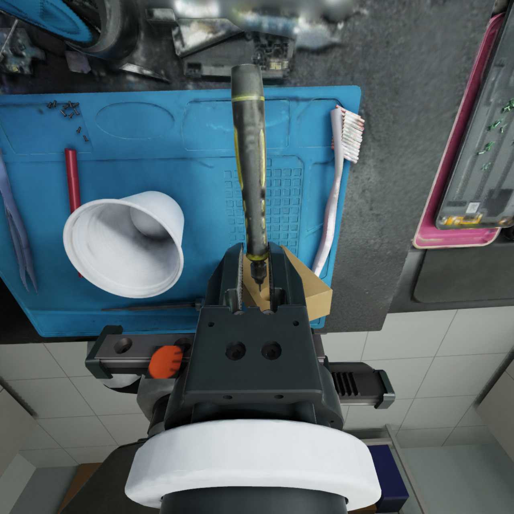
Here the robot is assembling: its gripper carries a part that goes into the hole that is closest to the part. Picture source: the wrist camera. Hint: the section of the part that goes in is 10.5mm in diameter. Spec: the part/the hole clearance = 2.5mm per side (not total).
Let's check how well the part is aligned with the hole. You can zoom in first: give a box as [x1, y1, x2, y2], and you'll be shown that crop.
[210, 240, 310, 340]
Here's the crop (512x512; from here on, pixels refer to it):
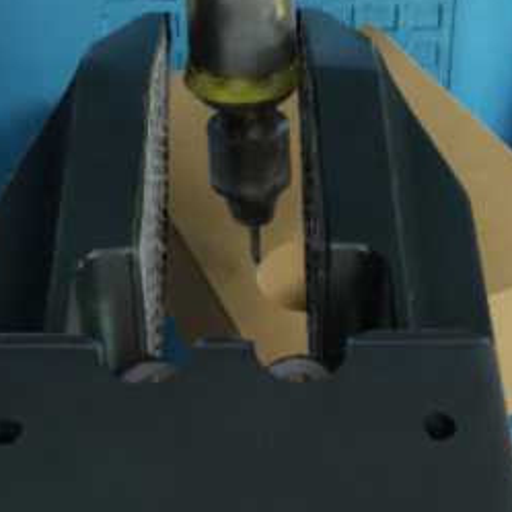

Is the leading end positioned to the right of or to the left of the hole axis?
Left

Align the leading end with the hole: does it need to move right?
Yes

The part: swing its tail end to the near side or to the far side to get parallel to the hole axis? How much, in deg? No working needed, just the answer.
5 degrees to the near side

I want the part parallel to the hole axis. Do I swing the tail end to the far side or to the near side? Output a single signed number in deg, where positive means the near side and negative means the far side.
5

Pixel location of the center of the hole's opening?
(314, 274)

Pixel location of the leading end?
(256, 263)

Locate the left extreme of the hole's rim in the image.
(256, 276)

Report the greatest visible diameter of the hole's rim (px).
116

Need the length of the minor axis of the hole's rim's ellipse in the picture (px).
74

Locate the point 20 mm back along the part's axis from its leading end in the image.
(248, 130)

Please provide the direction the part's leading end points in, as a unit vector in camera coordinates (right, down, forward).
[0.06, 0.90, 0.44]

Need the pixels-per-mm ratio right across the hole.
7.5

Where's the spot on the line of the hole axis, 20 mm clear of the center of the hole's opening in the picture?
(310, 150)

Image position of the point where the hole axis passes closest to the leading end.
(313, 259)

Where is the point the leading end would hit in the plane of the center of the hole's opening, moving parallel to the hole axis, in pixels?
(257, 278)

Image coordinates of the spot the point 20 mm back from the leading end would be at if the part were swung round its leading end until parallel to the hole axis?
(249, 137)
